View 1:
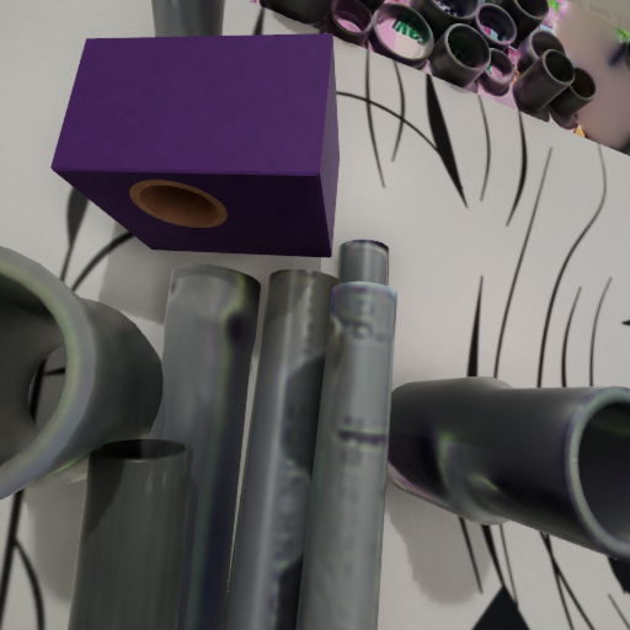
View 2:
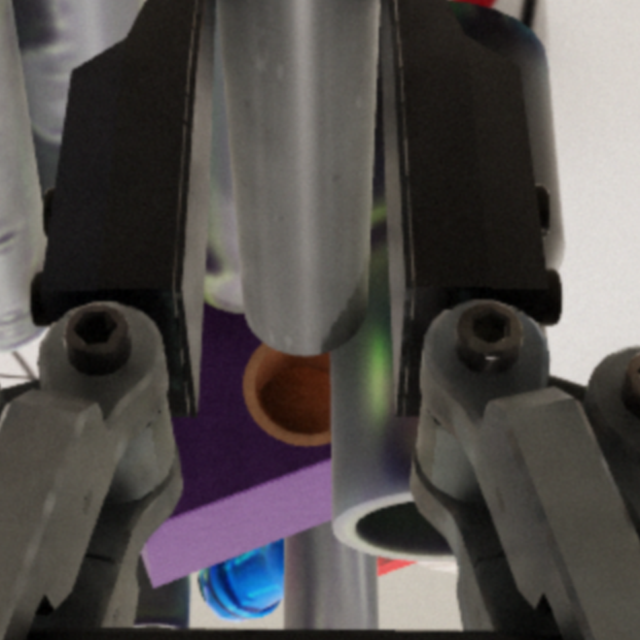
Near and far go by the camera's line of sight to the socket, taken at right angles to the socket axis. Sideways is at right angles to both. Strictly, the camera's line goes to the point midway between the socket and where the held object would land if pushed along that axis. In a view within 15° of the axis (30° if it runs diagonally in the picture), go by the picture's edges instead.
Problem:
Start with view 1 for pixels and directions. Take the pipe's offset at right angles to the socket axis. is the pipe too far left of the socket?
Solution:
no
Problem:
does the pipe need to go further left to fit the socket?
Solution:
yes
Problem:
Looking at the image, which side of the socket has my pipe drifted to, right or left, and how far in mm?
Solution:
Right, 1.7 mm
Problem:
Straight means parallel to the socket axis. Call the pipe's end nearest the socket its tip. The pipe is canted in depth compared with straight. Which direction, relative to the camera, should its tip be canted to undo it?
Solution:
Away from the camera
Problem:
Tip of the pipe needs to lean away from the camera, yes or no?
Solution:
Yes
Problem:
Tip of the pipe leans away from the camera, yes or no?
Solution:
No
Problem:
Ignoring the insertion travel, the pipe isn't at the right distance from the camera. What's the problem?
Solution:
It's too close to the camera.
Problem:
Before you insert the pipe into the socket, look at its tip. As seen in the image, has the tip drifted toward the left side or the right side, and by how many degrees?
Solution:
The left side, 4 degrees
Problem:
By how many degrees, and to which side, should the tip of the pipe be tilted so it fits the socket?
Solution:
4° to the right
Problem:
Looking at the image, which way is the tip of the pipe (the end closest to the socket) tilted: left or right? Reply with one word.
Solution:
left
